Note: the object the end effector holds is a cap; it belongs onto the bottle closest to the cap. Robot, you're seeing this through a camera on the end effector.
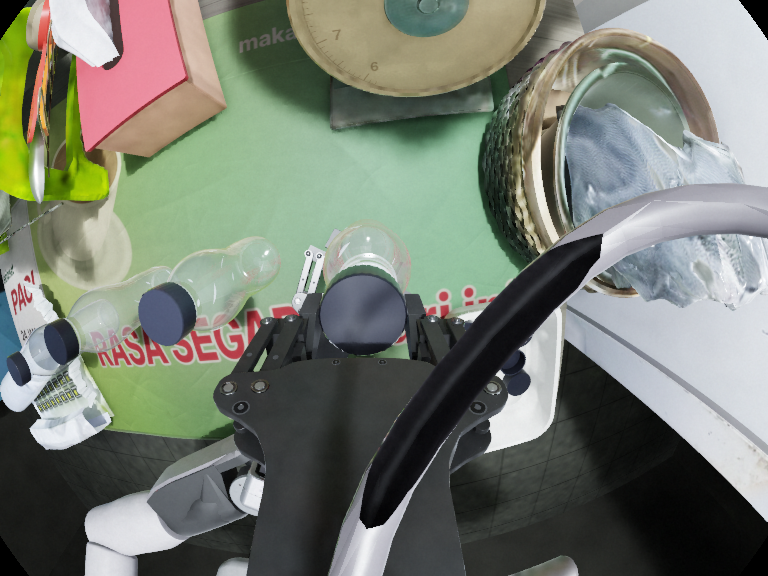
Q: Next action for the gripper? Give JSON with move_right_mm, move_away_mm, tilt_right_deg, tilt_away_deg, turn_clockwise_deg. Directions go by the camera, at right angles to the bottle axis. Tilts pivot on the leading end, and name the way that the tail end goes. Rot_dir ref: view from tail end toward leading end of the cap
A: {"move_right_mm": 1.8, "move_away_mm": -1.8, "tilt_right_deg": 0, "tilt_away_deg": -1, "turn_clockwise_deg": 0}
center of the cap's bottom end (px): (363, 304)
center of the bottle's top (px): (367, 292)
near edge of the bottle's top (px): (367, 261)
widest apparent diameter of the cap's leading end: 80 px
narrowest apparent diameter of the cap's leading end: 76 px
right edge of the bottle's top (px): (397, 292)
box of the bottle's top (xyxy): [336, 262, 397, 320]
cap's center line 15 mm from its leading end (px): (362, 315)
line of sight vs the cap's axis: 19°
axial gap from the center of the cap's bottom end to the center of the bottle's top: 15.7 mm
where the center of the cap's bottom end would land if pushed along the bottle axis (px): (363, 295)
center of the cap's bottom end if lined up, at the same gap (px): (367, 300)
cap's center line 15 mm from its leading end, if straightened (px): (363, 314)
